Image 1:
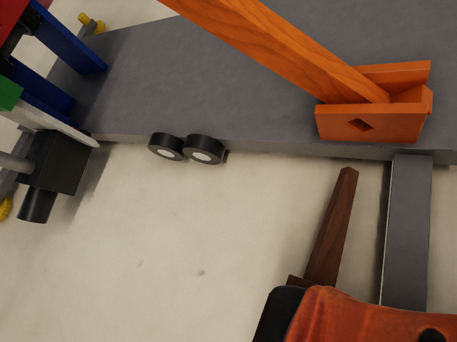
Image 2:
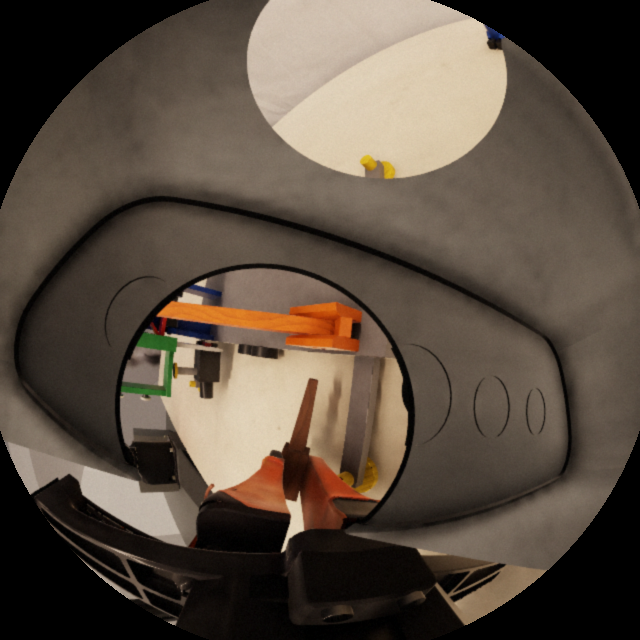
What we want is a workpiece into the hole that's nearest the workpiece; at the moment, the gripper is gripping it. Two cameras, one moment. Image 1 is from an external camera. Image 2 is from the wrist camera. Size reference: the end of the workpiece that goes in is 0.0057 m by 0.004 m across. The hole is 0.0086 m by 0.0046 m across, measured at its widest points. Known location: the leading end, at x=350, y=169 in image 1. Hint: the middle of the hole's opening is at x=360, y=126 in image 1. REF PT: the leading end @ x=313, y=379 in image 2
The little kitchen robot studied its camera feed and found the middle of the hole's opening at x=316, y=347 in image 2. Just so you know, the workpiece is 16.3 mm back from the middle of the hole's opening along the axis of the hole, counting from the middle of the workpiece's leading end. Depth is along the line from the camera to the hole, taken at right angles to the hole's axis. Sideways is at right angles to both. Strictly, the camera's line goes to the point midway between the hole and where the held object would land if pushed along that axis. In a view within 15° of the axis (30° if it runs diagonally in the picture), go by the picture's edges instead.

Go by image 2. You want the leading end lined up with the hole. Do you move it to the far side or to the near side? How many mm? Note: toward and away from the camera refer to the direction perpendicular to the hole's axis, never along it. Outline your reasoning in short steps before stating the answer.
Image 2: leading end at x=313, y=379, hole at x=316, y=347
Image 1: leading end at x=350, y=169, hole at x=360, y=126
Let g be the gap along the axis, d the offset away from image 2's camera, and s the offset to the right in image 2
s ≈ 0.0 mm
In image 2 it looks 16.4 mm out along the axis: 1.0 g + 0.04 d = 16.4
In image 1 it looks -1.5 mm across the axis (right is positive): -0.68 d + 0.73 s = -1.5
Solving: g = 16.3 mm, d = 2.2 mm
Answer: 2.2 mm to the near side
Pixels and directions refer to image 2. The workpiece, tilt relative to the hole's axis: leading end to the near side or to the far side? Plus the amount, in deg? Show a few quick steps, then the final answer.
If it were straight, the workpiece would be seen about 96° from end-on
It's seen about 97° from end-on
Its back end leans 97 - 96 = 1° to the far side, so its leading end points to the near side
Answer: 1° to the near side
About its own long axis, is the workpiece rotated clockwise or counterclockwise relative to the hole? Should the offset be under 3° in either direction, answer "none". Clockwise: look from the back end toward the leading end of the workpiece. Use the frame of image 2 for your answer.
Counterclockwise
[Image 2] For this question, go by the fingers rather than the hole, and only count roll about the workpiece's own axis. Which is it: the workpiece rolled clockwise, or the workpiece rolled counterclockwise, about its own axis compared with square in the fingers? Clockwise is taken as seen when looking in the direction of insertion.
Counterclockwise
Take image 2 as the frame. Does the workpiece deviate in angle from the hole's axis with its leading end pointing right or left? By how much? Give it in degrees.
8° right
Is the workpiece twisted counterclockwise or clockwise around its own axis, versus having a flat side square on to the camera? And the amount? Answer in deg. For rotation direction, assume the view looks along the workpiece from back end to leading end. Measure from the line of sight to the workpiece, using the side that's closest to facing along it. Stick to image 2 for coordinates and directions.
Hard to tell from this view: probably between 34° clockwise and 8° counterclockwise. I'd look again from closer, or from another side.
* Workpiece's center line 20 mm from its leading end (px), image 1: x=335, y=223
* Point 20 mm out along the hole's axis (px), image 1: x=354, y=178
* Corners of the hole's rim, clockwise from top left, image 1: x=345, y=123, x=357, y=119, x=374, y=129, x=362, y=133
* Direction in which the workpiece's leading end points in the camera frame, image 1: [0.38, -0.88, 0.30]
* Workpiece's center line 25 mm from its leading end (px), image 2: x=302, y=424
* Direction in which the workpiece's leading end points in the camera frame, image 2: [0.23, -0.96, 0.13]
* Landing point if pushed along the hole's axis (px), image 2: x=316, y=347
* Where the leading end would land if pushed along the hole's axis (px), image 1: x=355, y=128
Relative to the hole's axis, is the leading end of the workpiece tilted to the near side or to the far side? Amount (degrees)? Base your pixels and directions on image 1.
4° to the far side
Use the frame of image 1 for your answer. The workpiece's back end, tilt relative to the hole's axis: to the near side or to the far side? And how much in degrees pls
4° to the near side
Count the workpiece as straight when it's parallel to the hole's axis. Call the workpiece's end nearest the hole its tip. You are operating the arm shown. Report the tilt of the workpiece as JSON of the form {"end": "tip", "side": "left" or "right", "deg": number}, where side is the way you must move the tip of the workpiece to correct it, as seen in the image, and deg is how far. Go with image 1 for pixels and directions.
{"end": "tip", "side": "left", "deg": 7}
